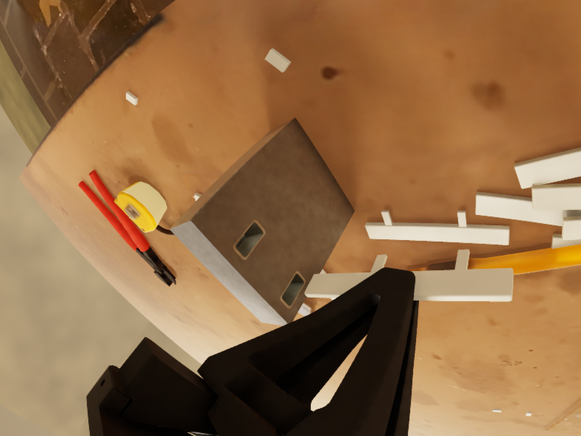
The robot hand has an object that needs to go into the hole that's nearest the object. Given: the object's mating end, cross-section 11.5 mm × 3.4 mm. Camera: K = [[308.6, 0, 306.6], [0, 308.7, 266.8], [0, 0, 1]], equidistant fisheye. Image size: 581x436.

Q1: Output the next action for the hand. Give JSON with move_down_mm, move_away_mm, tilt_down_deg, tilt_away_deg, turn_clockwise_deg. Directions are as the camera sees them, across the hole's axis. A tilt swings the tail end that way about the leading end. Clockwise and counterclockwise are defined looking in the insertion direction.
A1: {"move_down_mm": 2.1, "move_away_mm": -2.8, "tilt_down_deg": 0, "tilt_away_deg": -1, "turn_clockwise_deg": 2}
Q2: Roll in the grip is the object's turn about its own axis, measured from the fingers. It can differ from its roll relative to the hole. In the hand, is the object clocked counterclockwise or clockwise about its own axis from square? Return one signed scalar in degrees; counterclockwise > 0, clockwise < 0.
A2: +2
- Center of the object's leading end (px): (310, 285)
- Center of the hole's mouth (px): (293, 289)
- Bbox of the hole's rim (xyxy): [281, 272, 304, 307]
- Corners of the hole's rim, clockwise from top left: (296, 272), (304, 282), (290, 307), (281, 297)
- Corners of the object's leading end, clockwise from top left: (313, 273), (317, 277), (307, 297), (302, 293)
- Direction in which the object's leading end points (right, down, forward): [-0.74, 0.03, 0.67]
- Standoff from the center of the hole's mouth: 8.3 mm
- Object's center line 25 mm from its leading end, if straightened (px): (355, 285)
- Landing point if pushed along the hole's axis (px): (297, 285)
